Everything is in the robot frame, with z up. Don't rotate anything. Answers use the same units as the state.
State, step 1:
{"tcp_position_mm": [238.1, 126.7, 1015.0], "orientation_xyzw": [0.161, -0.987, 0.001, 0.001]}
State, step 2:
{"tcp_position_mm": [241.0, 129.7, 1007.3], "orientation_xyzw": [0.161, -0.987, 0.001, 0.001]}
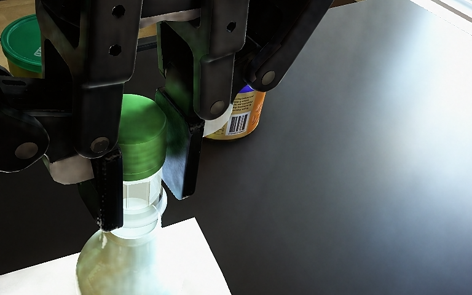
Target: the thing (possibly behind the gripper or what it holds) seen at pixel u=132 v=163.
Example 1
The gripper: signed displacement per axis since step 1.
[2.9, 3.0, -7.7]

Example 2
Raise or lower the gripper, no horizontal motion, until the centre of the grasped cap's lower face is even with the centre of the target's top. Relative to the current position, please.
[0.0, 0.0, -2.9]

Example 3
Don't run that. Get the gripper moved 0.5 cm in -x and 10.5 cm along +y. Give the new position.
[236.0, 234.7, 1007.3]

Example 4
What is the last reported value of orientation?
[0.161, -0.987, 0.001, 0.001]
